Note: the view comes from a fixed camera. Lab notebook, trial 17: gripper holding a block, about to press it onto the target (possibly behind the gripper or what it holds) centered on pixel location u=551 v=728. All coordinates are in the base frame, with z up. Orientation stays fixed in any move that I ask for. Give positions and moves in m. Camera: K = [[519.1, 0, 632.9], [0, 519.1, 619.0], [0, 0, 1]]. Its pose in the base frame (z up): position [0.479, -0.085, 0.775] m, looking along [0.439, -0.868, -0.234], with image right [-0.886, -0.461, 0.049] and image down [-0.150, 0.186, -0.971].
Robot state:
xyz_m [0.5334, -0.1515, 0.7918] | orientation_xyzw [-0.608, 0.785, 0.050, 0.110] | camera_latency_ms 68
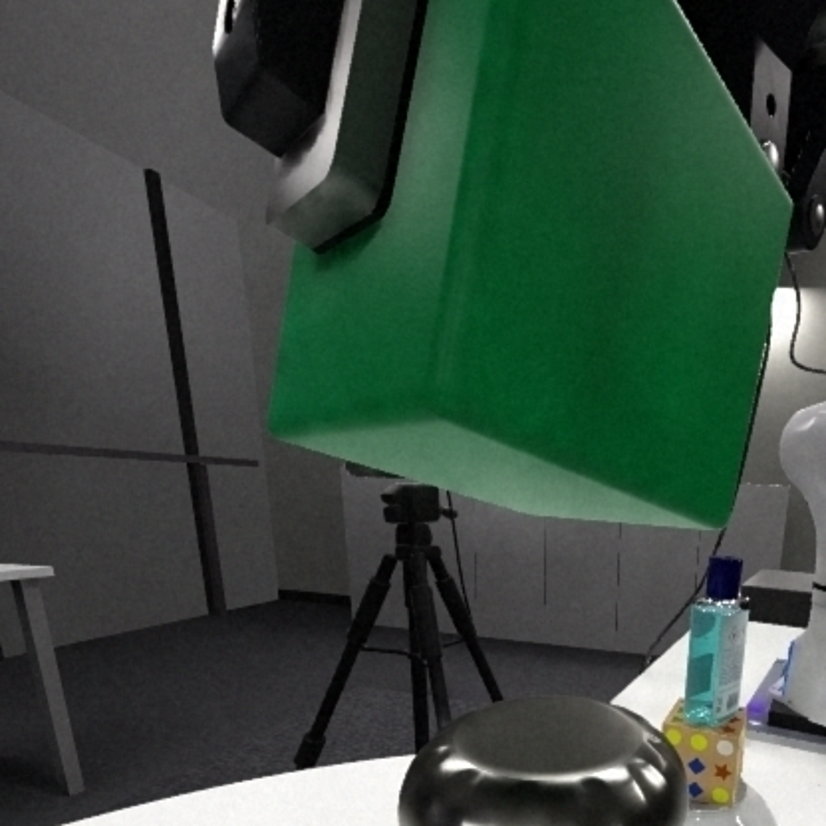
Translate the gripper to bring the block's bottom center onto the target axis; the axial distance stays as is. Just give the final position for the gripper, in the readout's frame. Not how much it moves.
[0.5223, -0.1485, 0.7918]
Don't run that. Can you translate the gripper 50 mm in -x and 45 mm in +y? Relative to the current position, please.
[-0.0500, 0.0450, 0.0000]
